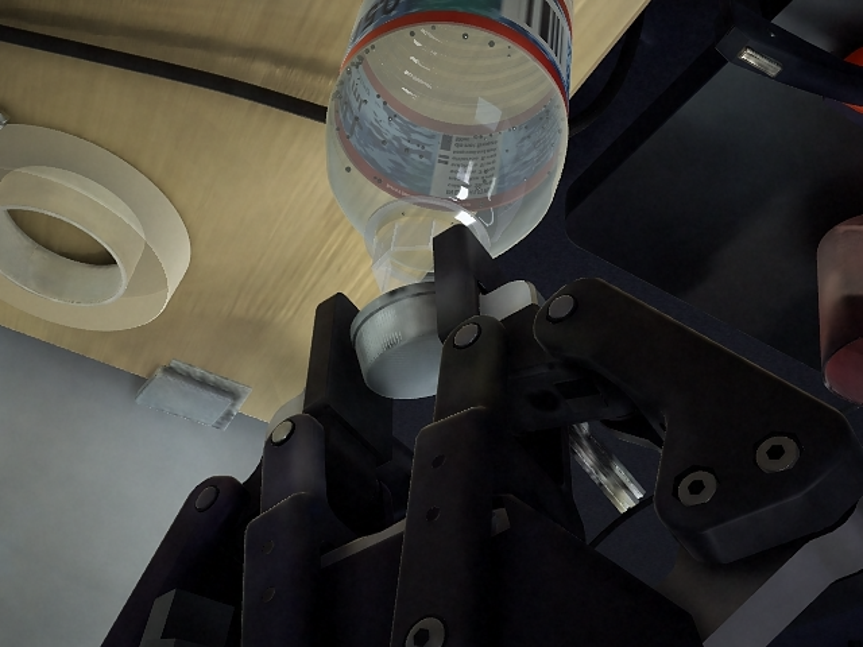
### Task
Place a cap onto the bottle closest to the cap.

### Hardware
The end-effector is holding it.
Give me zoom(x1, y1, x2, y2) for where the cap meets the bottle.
zoom(280, 110, 530, 360)
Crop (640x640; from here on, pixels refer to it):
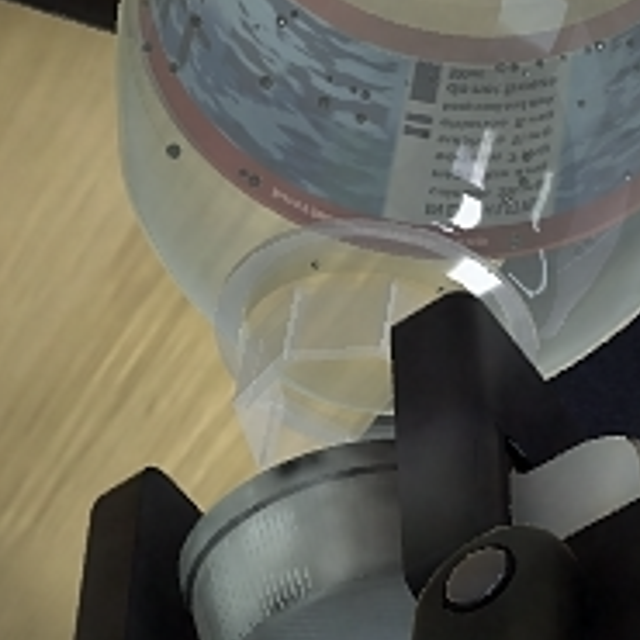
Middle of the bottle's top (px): (358, 431)
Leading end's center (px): (344, 539)
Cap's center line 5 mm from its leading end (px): (358, 588)
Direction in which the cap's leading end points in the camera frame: [-0.24, -0.82, 0.52]
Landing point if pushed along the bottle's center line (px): (370, 395)
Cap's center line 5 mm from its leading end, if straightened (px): (335, 586)

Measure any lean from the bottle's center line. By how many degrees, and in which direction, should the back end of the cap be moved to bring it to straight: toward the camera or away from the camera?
3°, toward the camera

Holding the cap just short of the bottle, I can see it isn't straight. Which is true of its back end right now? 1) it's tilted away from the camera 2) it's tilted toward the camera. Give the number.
1

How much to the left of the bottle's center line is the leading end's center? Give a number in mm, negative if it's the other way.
-0.5

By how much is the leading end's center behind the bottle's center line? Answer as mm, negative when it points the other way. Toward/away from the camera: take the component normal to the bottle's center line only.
-5.2

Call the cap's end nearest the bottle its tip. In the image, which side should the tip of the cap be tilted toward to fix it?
Right

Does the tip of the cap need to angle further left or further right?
Further right
